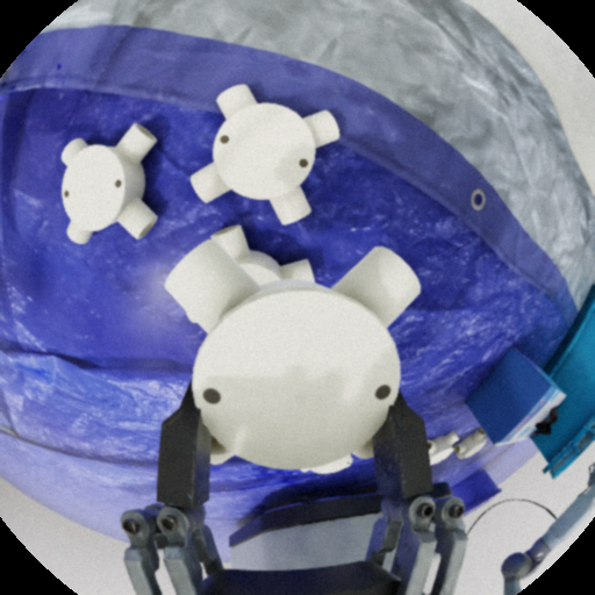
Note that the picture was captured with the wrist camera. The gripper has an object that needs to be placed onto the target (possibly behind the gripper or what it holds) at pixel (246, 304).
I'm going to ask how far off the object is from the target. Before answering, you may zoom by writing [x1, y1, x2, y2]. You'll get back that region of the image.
[120, 150, 460, 490]
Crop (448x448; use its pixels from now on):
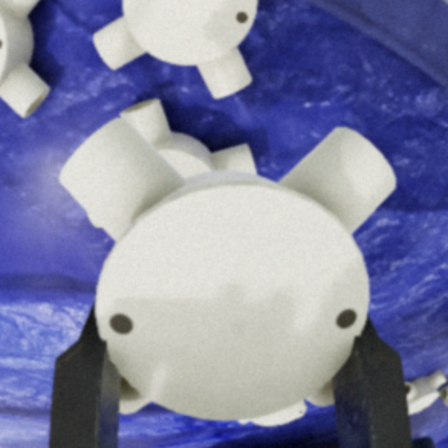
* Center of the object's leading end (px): (225,269)
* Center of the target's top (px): (167,203)
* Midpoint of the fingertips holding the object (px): (229,252)
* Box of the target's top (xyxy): [111, 148, 224, 250]
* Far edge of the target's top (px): (169,250)
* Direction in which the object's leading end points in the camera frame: [-0.10, -0.16, 0.98]
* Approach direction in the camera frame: [-0.12, -0.45, 0.89]
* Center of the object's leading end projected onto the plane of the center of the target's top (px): (210,169)
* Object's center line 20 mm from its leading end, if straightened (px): (232,313)
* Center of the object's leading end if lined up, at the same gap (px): (156,314)
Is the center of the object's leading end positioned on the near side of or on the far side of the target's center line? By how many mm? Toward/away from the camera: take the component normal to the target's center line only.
Near side, 21.5 mm
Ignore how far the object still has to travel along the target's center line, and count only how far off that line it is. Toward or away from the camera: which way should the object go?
Away from the camera
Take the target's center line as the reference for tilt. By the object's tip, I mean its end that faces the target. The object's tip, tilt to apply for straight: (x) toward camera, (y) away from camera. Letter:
x
